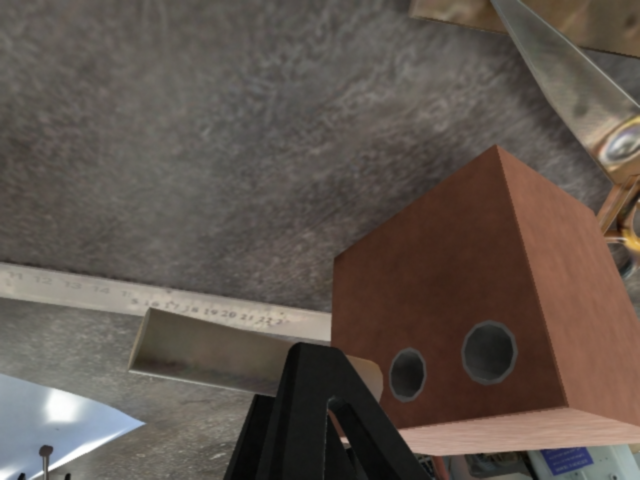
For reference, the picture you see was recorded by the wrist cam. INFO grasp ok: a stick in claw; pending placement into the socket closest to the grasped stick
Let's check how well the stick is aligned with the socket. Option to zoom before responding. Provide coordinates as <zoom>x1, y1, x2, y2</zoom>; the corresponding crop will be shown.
<zoom>170, 200, 450, 480</zoom>
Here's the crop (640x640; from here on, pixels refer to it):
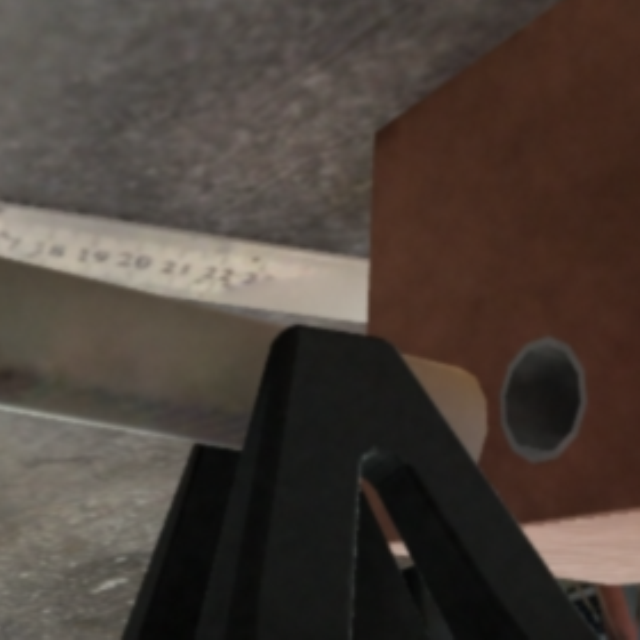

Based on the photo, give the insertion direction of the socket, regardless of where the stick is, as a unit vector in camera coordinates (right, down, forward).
[0.84, 0.34, 0.43]

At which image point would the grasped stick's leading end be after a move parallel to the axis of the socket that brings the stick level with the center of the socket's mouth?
(557, 449)

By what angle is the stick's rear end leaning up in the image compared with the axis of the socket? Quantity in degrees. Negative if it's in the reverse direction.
-0.9

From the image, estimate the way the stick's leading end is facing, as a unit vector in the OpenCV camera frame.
[0.85, 0.32, 0.43]

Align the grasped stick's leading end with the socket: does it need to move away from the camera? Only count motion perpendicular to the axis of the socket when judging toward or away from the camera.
yes

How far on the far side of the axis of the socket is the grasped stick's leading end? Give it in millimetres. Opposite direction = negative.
-5

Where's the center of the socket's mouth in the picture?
(541, 398)

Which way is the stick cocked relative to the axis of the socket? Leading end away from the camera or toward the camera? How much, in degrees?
toward, 0.7 degrees

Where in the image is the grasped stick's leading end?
(451, 425)

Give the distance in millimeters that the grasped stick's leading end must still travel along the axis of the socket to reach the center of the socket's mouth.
18 mm

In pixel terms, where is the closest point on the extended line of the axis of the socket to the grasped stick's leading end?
(438, 372)

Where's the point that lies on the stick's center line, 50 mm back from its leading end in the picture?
(54, 344)
